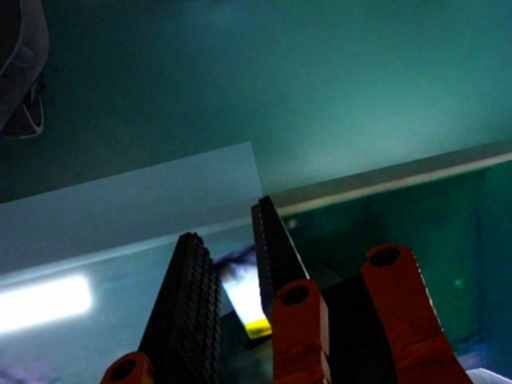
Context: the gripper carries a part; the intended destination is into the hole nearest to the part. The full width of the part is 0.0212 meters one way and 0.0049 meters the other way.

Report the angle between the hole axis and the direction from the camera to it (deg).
60.2

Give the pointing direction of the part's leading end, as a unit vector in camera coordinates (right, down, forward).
[0.43, 0.89, 0.18]

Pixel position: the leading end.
[277, 330]

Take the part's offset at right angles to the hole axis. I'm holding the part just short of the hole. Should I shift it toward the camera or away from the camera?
I should shift it away from the camera.

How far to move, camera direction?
2 mm away from the camera.

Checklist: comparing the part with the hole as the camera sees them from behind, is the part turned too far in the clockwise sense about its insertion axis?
Yes

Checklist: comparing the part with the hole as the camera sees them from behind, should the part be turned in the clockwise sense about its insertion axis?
No

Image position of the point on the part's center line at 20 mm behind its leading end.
[253, 282]

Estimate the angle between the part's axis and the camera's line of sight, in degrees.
63.9

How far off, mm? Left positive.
-2 mm

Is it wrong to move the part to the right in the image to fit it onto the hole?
Yes

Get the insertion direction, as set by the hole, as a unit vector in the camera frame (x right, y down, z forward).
[0.39, 0.89, 0.24]

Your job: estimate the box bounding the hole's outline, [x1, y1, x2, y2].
[243, 317, 298, 350]

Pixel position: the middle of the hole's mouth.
[271, 333]

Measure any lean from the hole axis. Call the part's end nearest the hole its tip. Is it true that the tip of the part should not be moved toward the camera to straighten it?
Yes

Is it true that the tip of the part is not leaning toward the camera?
No

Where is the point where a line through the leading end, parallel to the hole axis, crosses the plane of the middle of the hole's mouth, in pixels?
[278, 333]

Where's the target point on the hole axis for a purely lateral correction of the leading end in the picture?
[269, 331]

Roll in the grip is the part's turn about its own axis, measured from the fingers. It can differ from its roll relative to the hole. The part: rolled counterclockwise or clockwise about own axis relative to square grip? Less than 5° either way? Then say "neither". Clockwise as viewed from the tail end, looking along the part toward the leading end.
Clockwise
